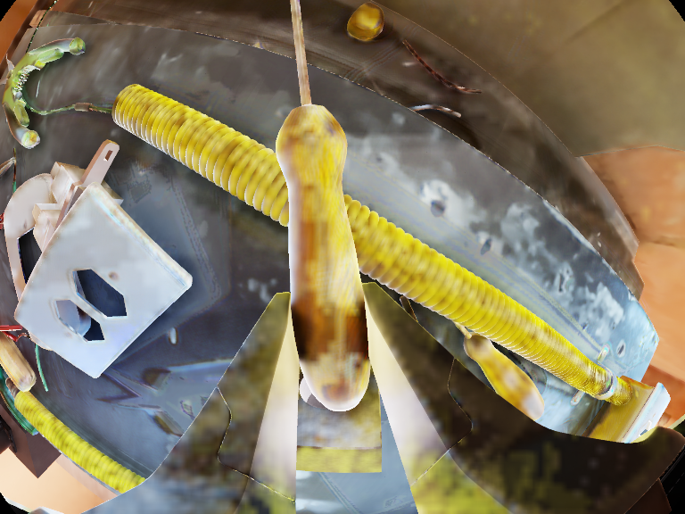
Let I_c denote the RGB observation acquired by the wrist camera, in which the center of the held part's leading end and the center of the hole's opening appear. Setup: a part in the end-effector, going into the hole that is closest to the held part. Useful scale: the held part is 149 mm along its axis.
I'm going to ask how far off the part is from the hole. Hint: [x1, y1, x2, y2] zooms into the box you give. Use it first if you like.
[200, 224, 490, 514]
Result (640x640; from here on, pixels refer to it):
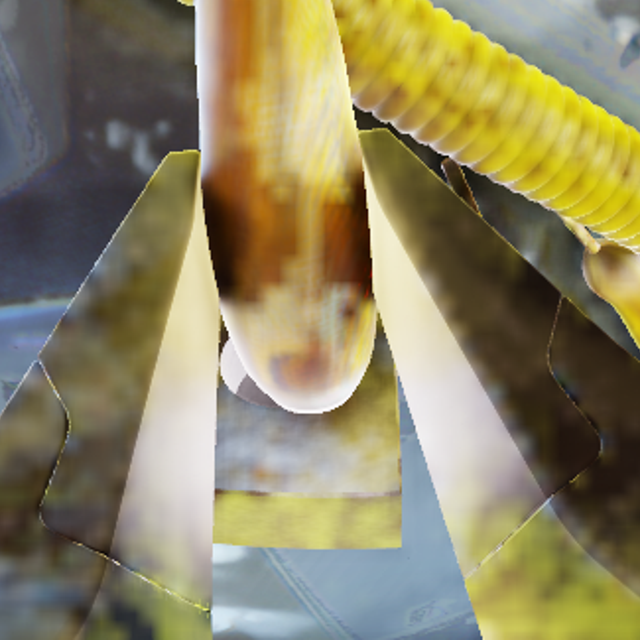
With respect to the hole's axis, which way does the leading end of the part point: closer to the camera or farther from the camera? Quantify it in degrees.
5° closer
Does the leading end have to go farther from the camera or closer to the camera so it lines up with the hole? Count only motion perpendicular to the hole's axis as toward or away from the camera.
Farther
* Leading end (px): (316, 387)
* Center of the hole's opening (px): (288, 355)
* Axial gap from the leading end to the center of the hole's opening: 1.8 mm
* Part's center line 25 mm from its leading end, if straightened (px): (297, 276)
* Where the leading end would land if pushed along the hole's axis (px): (317, 394)
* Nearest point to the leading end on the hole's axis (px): (287, 348)
